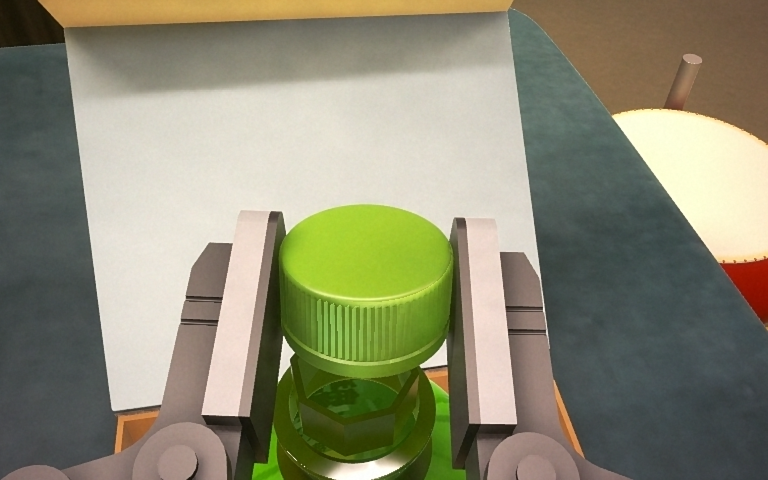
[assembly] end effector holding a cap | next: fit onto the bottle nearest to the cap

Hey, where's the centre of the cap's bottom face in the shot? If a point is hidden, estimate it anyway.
[365, 318]
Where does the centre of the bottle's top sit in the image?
[354, 366]
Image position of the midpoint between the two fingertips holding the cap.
[366, 272]
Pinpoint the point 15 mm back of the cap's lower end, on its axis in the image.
[366, 250]
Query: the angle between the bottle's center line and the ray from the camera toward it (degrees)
33°
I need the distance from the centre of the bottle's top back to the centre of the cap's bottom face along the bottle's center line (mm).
12 mm
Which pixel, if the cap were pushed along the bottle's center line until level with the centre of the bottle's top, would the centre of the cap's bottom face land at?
[365, 356]
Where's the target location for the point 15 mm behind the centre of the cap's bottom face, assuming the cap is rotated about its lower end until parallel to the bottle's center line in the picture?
[366, 263]
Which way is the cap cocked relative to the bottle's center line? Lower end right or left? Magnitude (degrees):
0°
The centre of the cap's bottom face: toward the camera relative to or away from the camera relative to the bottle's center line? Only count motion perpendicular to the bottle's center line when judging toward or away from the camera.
Away
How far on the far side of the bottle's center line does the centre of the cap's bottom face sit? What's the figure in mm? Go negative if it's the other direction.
2
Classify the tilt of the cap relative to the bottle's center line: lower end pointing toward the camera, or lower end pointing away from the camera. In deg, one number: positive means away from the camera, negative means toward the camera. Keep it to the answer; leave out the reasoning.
-12
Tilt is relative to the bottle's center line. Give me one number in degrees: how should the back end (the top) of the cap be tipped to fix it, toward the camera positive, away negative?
+12°
